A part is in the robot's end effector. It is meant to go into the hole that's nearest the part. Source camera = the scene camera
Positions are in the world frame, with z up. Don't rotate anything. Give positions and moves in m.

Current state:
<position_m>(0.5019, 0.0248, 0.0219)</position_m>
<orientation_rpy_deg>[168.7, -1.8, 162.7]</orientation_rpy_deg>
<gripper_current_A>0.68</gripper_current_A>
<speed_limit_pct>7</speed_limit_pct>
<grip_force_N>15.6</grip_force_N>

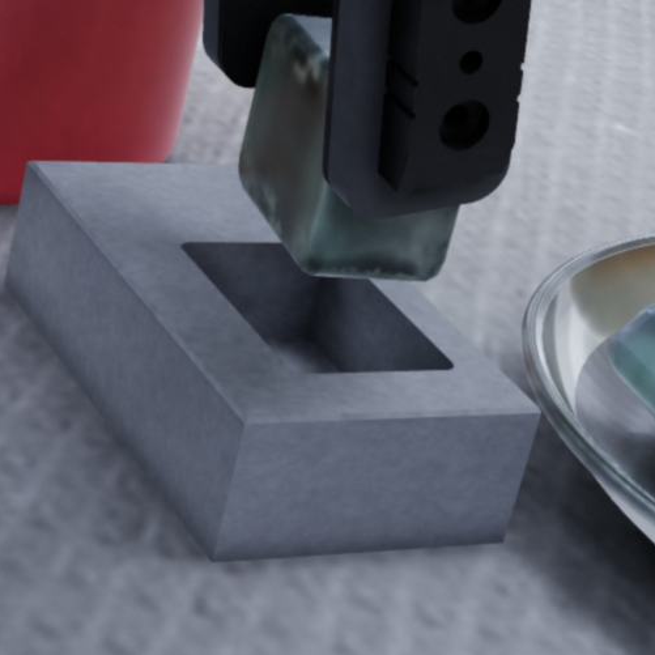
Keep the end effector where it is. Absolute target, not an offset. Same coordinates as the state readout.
(0.5019, 0.0248, 0.0219)

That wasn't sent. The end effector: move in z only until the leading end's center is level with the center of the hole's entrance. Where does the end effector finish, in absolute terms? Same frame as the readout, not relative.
(0.5019, 0.0248, 0.0116)
